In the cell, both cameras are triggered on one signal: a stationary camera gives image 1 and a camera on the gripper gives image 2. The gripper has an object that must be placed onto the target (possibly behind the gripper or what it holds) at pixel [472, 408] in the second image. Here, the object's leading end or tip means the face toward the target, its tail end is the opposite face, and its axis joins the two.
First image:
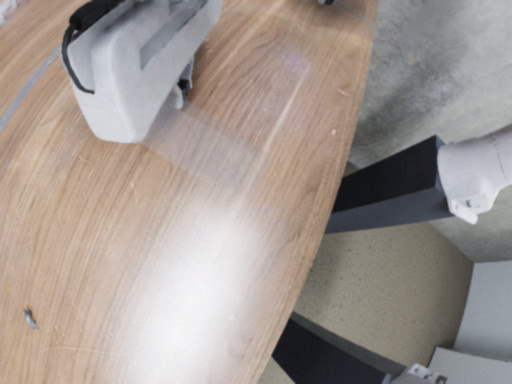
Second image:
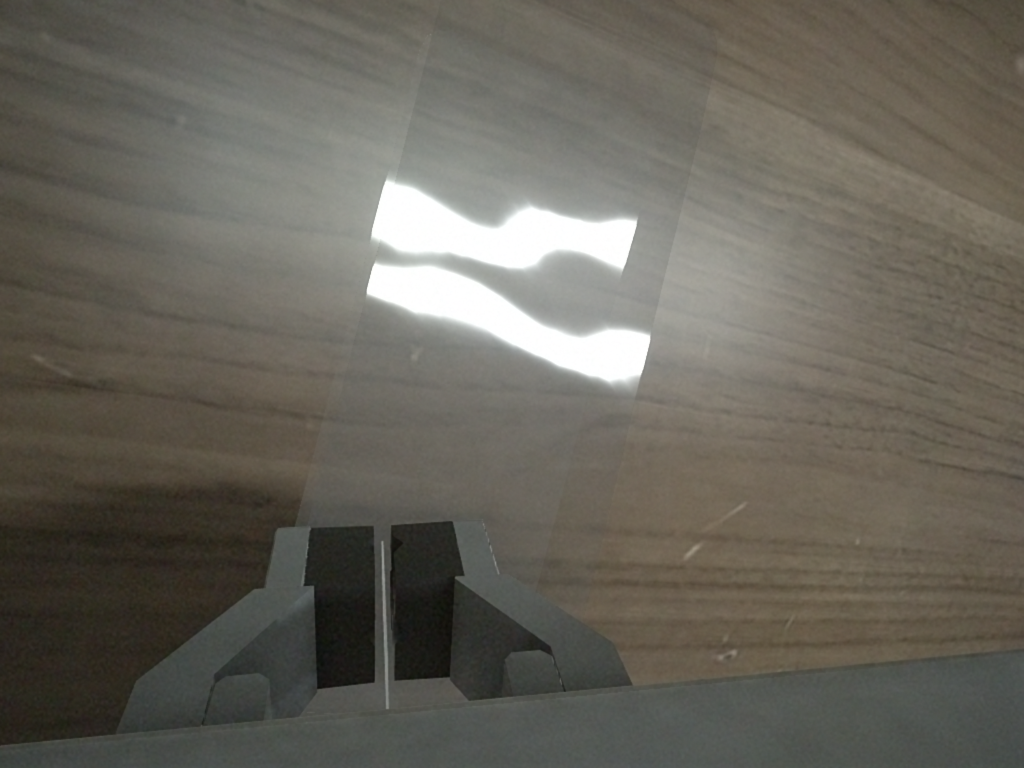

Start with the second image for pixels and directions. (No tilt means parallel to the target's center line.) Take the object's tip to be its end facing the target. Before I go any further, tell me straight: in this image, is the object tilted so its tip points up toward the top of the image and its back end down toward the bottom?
No
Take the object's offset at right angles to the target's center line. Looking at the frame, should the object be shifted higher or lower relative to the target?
Lower
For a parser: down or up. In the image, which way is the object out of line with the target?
up
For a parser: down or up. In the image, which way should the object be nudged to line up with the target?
down
